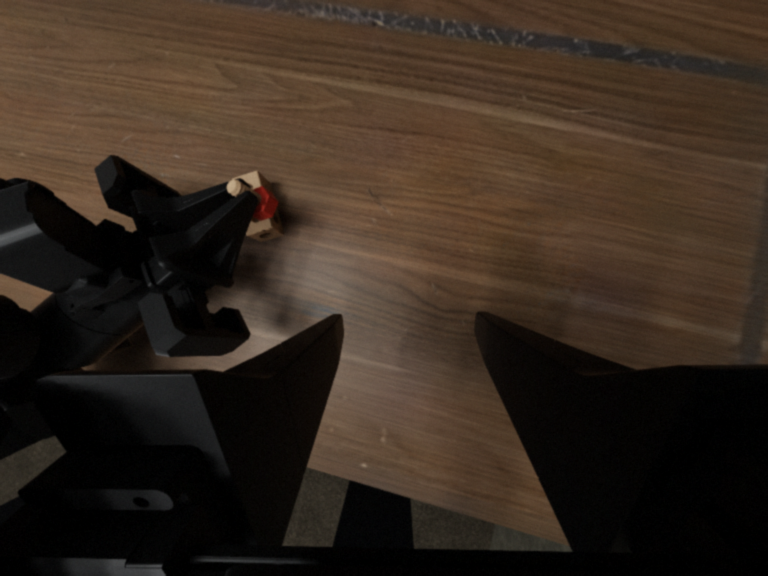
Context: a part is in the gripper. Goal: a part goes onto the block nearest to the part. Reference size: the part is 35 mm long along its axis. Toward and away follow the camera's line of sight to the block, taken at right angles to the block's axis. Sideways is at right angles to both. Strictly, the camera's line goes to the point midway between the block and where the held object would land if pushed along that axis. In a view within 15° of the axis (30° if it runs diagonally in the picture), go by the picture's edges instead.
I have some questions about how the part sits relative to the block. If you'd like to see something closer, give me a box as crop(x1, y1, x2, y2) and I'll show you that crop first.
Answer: crop(180, 120, 350, 290)
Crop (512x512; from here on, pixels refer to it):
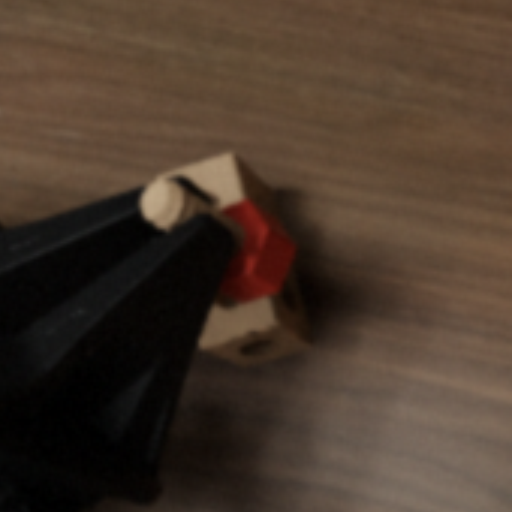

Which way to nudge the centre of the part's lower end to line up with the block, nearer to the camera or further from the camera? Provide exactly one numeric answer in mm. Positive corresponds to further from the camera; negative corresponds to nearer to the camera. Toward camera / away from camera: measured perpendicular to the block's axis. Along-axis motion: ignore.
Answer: 24.7

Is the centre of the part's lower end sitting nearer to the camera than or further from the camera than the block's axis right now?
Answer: Nearer

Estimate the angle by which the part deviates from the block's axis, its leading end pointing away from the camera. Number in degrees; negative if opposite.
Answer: -17

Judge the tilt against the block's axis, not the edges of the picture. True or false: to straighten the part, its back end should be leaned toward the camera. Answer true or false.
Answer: true
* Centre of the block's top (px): (216, 249)
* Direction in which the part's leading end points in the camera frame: [0.33, 0.16, 0.93]
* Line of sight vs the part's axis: 51°
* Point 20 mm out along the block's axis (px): (177, 222)
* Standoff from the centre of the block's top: 15.3 mm
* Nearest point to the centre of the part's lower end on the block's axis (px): (187, 229)
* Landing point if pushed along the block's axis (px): (285, 279)
